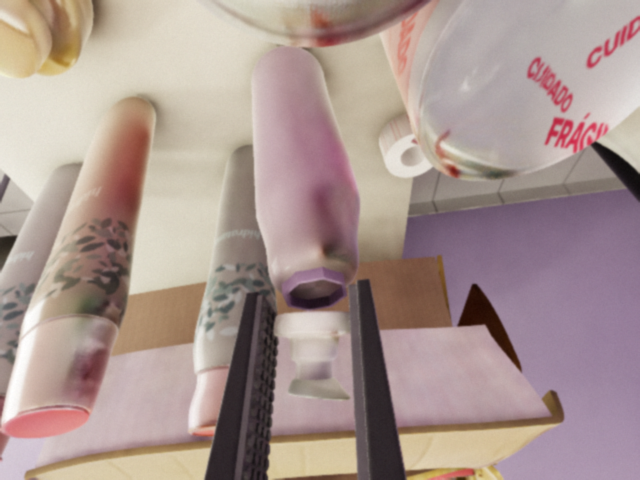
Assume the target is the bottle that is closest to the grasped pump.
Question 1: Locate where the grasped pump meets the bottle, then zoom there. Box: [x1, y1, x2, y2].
[230, 230, 390, 390]
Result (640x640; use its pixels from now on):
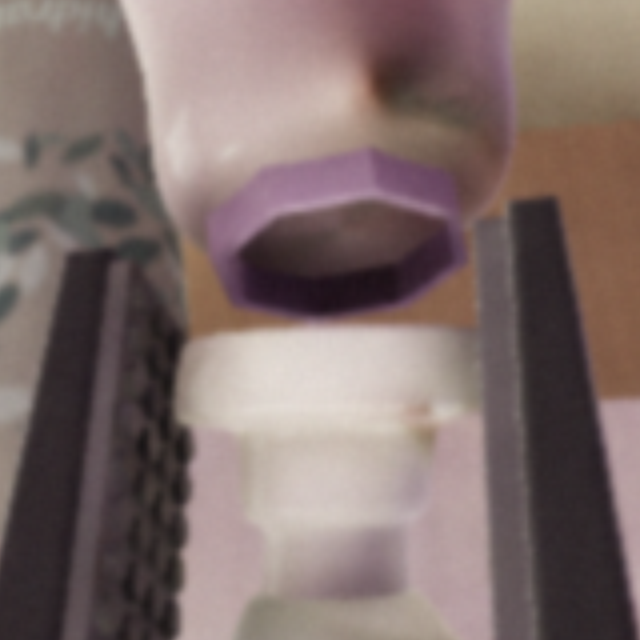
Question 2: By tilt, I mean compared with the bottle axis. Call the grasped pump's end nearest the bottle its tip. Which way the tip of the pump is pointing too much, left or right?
It points too much to the right.
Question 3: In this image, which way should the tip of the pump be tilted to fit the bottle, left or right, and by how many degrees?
Left, 5 degrees
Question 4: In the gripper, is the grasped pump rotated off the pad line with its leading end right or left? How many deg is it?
right, 3°
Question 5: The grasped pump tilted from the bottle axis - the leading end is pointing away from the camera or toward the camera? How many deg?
toward, 20°
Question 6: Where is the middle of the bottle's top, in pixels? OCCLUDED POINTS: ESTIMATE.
(343, 262)
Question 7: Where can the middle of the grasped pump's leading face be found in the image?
(345, 337)
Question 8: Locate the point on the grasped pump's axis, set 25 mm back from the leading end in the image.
(351, 615)
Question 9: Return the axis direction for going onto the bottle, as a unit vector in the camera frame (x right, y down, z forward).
[-0.11, -0.79, 0.60]
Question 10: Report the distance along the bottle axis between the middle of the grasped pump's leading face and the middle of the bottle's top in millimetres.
8 mm
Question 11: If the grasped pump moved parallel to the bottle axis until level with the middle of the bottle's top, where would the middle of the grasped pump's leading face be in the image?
(336, 263)
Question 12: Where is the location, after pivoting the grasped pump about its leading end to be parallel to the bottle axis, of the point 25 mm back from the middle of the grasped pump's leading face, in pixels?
(376, 602)
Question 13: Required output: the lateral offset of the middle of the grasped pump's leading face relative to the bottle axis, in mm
1 mm
